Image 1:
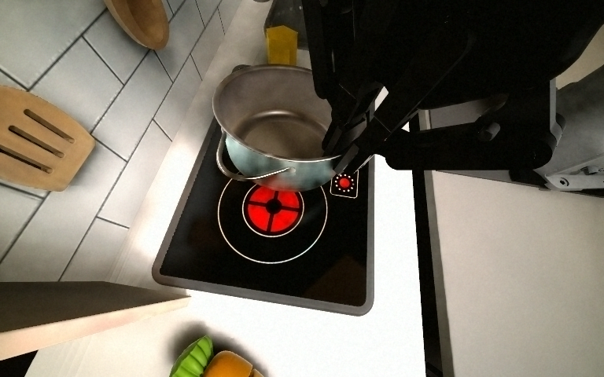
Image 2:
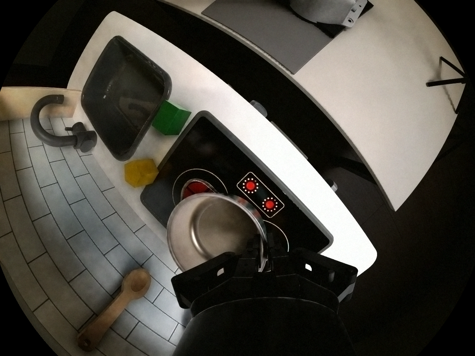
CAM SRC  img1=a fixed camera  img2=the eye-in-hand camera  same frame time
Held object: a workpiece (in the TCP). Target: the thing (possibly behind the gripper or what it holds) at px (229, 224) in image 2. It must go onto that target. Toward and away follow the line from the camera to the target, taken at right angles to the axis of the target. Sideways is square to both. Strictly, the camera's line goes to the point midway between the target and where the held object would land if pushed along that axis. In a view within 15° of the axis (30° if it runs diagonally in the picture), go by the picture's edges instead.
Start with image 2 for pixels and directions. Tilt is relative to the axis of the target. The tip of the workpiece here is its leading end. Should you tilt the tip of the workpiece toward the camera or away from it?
toward
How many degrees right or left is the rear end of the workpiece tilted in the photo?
9° left.
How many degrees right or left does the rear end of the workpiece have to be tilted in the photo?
9° right.
